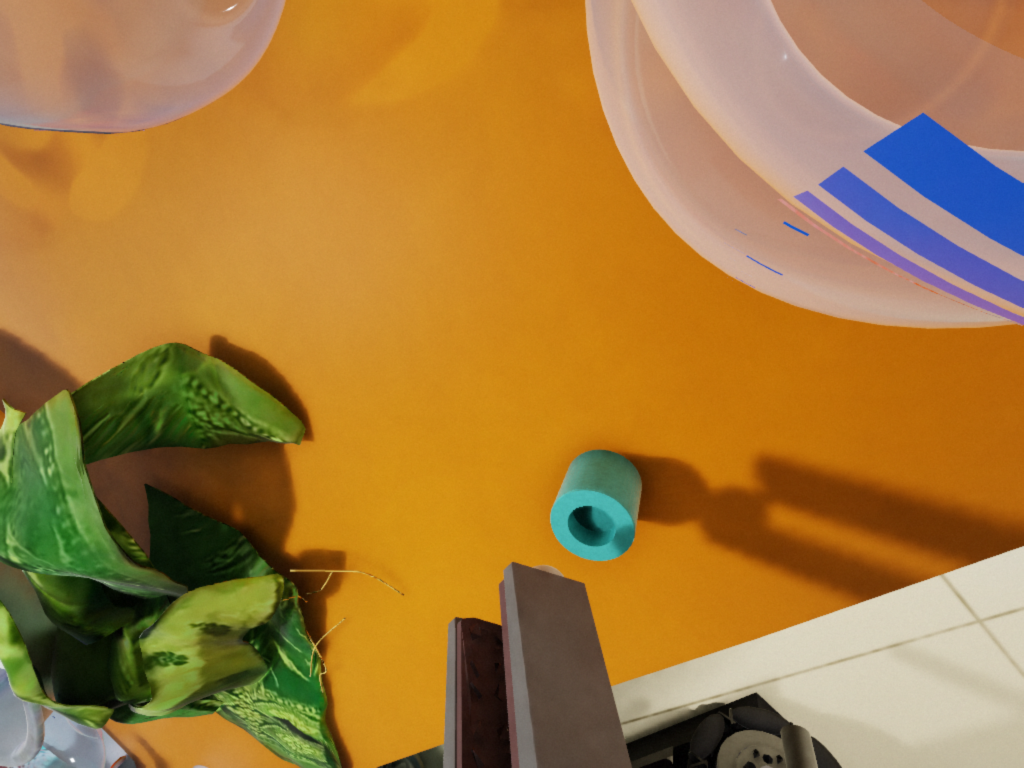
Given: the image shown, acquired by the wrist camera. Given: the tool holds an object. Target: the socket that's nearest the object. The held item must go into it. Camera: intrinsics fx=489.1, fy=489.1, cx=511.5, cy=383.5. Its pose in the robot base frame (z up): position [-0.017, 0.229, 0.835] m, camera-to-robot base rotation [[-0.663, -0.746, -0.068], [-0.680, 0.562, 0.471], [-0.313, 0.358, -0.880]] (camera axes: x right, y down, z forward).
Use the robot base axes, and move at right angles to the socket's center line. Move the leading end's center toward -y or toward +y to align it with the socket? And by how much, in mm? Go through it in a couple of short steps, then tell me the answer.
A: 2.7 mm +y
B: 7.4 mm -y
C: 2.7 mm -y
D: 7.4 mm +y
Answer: Move to the right ≈ 6.8 mm, along [-0.82, -0.57, 0.00]
Move further from the camera ≈ -4.3 mm, along [-0.57, 0.82, 0.00]
y: 6.8 × -0.57 + -4.3 × 0.82 = -7.4 mm
=> B
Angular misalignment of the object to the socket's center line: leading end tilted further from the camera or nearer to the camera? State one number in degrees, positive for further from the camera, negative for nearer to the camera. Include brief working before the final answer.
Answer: Leading end at [547, 580]
10 mm back along its center line: [537, 609]
If it were straight, that would be at [537, 610]
The difference has a component of 0.3 px nearer to the camera
At about 2.98 px/mm, that's 0.3 / 2.98 = 0.1 mm
Its tail end leans asin(0.1 / 10) = 1° that way, so its leading end points further from the camera
=> +1
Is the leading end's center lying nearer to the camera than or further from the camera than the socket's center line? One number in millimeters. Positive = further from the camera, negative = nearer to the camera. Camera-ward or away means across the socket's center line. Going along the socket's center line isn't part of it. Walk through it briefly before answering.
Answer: Leading end at [547, 580], socket at [591, 526]
Gap along the axis ≈ 21.5 mm
Pushed straight in, it lands at [565, 529]
Its miss has a component of 11.5 px further from the camera
Scale that way ≈ 2.7 px/mm
Offset = 11.5 / 2.7 = 4.3 mm
=> +4.3
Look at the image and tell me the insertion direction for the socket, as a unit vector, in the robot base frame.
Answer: [0.00, 0.00, -1.00]
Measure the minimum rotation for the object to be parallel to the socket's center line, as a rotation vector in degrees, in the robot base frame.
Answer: [0, -1, 0]
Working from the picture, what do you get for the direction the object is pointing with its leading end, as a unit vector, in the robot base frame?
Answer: [-0.02, 0.00, -1.00]
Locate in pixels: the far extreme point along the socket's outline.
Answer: [585, 544]
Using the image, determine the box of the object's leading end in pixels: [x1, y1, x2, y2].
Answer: [525, 561, 570, 599]
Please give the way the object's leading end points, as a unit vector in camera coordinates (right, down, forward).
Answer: [0.32, -0.35, 0.88]
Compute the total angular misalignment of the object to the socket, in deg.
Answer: 1
